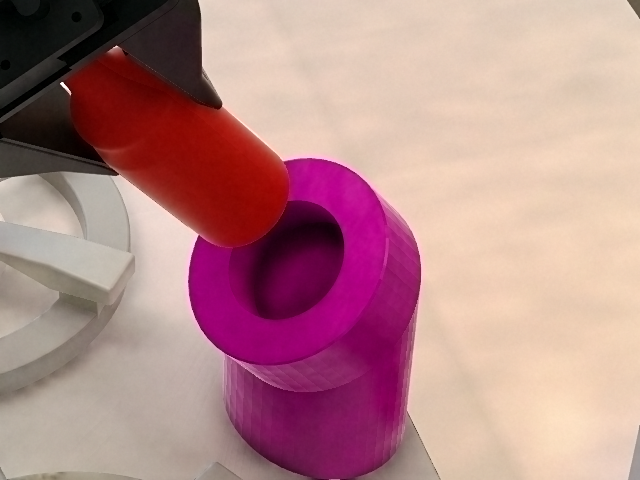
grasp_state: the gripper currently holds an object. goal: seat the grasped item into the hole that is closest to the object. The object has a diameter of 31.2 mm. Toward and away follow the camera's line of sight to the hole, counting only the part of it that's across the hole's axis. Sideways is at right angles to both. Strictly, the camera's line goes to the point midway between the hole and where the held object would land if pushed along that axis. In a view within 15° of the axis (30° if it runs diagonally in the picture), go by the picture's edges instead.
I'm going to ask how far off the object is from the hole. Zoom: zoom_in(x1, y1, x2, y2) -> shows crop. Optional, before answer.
zoom_in(30, 60, 390, 420)
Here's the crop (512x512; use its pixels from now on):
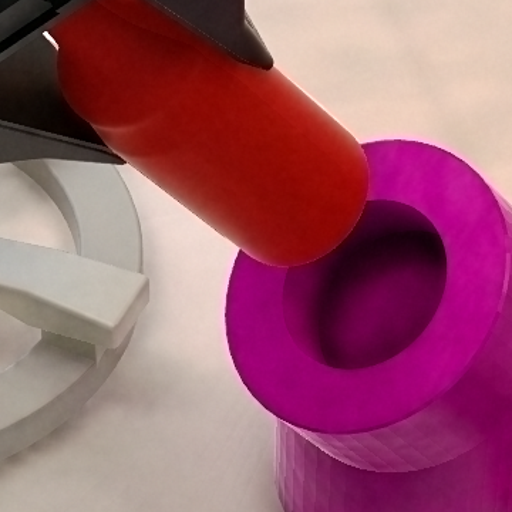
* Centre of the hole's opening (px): [363, 283]
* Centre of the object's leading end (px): [301, 196]
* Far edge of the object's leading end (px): [254, 155]
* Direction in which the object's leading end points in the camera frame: [0.44, 0.37, 0.82]
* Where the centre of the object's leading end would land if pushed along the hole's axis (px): [345, 233]

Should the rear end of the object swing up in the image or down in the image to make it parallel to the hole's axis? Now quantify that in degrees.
1° up

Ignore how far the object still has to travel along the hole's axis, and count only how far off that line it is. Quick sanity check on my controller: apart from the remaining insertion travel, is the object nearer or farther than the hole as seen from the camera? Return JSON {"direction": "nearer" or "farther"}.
{"direction": "farther"}

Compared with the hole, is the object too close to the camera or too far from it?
Too far
